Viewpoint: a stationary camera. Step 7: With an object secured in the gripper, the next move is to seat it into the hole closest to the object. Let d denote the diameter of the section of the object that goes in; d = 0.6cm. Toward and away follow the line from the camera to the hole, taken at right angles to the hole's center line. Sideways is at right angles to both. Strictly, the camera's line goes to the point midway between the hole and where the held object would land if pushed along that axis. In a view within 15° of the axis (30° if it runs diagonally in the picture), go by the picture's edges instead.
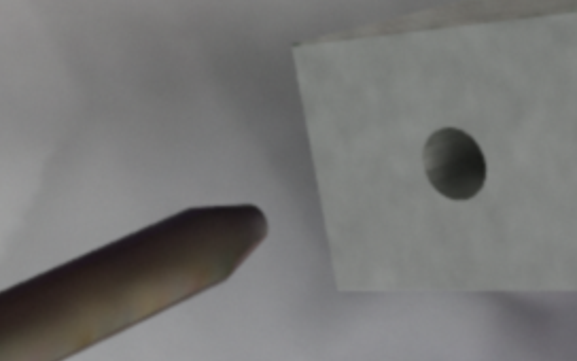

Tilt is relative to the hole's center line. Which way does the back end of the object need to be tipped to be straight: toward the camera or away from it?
The back end needs to be tipped toward the camera.

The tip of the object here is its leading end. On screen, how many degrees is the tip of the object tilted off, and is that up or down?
3.6°, up

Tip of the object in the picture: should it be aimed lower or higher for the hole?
lower

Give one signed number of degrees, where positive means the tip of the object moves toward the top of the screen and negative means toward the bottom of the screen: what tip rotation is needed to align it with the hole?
-3.6

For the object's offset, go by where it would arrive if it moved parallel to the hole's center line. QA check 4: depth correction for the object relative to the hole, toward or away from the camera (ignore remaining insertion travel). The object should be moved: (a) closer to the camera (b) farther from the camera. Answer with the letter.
b

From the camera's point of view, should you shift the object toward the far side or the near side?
The far side

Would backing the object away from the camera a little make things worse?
No

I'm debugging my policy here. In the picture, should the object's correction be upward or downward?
Downward
